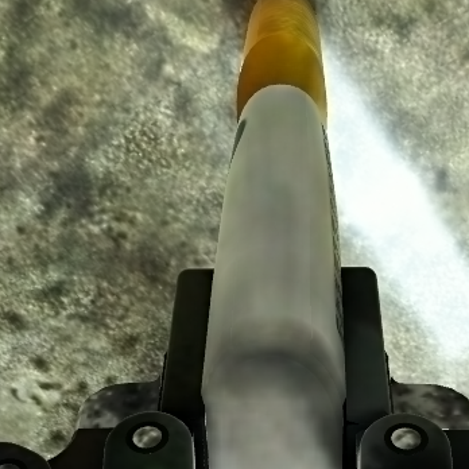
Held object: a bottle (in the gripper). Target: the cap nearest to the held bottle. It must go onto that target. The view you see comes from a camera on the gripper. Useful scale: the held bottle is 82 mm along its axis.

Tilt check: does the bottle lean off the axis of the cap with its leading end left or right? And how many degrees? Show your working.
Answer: Leading end at x=282, y=167
50 mm back along its center line: x=278, y=314
If it were straight, that would be at x=278, y=310
The difference has a component of 0.1 px right
At about 5.87 px/mm, that's 0.1 / 5.87 = 0.0 mm
Its rear end leans asin(0.0 / 50) = 0° that way
=> 0°

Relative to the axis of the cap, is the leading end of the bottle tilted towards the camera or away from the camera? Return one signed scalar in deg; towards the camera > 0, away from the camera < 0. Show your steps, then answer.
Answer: Leading end at x=282, y=167
50 mm back along its center line: x=278, y=314
If it were straight, that would be at x=278, y=310
The difference has a component of 3.5 px away from the camera
At about 4.68 px/mm, that's 3.5 / 4.68 = 0.7 mm
Its rear end leans asin(0.7 / 50) = 1° that way, so its leading end points towards the camera
=> 1

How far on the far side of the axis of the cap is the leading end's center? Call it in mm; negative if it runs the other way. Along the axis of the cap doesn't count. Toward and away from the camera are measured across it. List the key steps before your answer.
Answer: Leading end at x=282, y=167, cap at x=281, y=115
Gap along the axis ≈ 15.9 mm
Pushed straight on, it lands at x=283, y=132
Its miss has a component of 16.9 px away from the camera
Scale that way ≈ 3.99 px/mm
Offset = 16.9 / 3.99 = 4.2 mm
=> 4.2

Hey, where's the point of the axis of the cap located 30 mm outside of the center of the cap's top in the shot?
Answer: x=279, y=183

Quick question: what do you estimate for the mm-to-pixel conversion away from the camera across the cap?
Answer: 4.0

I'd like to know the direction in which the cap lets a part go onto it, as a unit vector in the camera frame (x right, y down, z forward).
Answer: [0.06, -0.51, 0.86]
